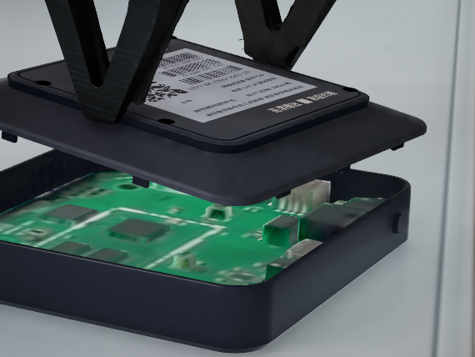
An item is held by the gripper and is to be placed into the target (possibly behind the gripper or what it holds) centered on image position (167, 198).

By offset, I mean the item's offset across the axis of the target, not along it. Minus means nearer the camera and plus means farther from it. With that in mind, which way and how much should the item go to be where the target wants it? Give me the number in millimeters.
-21.2 mm

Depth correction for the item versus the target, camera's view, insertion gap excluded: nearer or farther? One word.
nearer

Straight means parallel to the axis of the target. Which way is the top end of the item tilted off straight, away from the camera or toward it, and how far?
Toward the camera, 2.7 degrees

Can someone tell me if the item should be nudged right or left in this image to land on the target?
It should be nudged left.

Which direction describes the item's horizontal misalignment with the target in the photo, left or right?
Right

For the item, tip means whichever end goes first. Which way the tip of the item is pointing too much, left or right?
It points too much to the left.

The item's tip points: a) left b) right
a

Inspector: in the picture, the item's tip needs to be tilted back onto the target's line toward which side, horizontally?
Right
